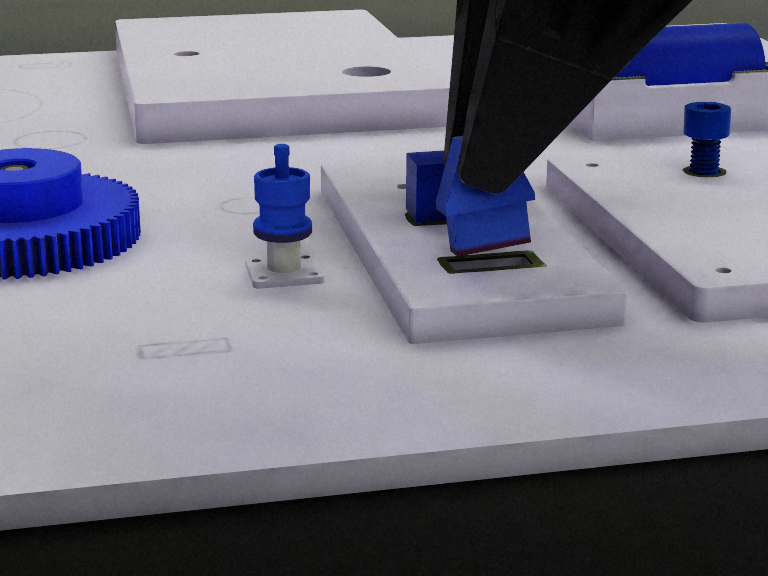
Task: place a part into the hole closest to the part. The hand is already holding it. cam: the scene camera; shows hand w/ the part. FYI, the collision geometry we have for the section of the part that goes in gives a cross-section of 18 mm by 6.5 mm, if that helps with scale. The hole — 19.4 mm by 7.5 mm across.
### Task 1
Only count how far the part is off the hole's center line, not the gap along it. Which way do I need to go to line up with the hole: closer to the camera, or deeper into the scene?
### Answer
Deeper into the scene.

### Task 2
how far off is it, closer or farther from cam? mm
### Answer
closer, 2 mm

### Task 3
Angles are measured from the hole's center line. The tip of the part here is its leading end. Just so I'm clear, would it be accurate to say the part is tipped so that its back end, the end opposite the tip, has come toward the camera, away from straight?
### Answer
No

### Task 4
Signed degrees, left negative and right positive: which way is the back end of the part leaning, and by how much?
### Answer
-8°

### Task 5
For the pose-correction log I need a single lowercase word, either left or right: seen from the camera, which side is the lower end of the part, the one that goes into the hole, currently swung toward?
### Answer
right
